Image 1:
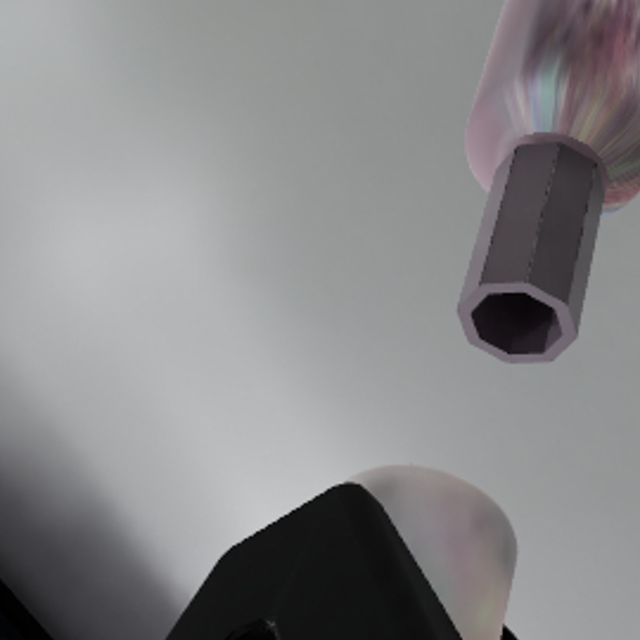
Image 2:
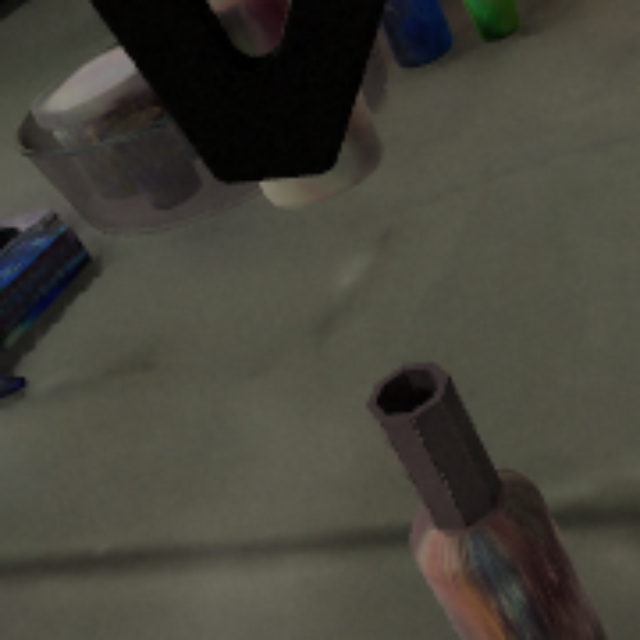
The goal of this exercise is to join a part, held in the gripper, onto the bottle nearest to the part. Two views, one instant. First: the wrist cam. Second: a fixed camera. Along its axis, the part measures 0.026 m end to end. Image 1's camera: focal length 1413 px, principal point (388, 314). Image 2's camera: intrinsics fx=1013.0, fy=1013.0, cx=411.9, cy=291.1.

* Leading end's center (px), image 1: (424, 523)
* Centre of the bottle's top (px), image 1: (516, 323)
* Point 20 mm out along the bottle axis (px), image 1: (480, 474)
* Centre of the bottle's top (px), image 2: (407, 391)
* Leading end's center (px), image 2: (327, 177)
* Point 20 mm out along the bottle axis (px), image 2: (350, 281)
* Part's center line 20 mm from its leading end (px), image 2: (264, 37)
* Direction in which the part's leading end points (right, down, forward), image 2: [0.35, 0.81, 0.48]
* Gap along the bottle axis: 31.6 mm
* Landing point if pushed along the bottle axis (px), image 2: (417, 354)
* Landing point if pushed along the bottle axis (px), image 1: (490, 270)
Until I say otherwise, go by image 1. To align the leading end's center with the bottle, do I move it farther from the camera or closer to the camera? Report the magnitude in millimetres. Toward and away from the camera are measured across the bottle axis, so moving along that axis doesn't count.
Farther, 6.9 mm
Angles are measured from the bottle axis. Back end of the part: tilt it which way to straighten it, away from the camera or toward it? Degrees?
Away from the camera, 3°
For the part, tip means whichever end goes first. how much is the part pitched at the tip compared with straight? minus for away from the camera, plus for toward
-3°
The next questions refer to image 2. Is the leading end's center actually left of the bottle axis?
No
